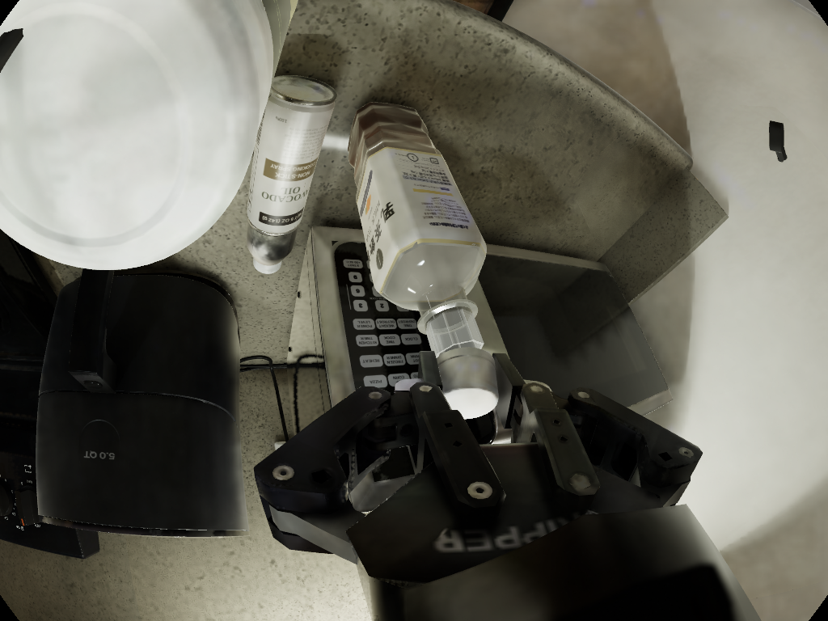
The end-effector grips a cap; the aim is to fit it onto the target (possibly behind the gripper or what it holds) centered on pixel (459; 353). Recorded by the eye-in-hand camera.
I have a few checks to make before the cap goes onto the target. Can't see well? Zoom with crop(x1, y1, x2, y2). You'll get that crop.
crop(430, 330, 530, 430)
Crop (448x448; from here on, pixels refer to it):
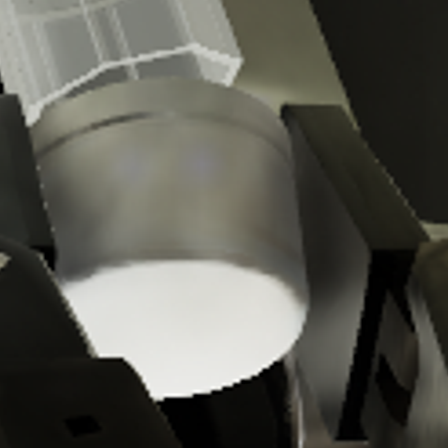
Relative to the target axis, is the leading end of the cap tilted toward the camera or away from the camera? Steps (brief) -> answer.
If it were straight, the cap would be seen about 72° from end-on
It's seen about 53° from end-on
Its back end leans 72 - 53 = 19° toward the camera, so its leading end points away from the camera
=> Away
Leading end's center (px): (148, 167)
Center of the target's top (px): (131, 103)
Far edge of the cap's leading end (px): (165, 245)
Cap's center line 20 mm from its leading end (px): (164, 320)
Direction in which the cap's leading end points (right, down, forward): [0.01, -0.69, 0.73]
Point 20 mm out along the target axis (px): (184, 268)
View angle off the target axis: 69 degrees
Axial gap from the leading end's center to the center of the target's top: 7.6 mm
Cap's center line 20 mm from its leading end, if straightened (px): (202, 335)
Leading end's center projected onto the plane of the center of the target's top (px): (128, 106)
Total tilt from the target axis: 21 degrees
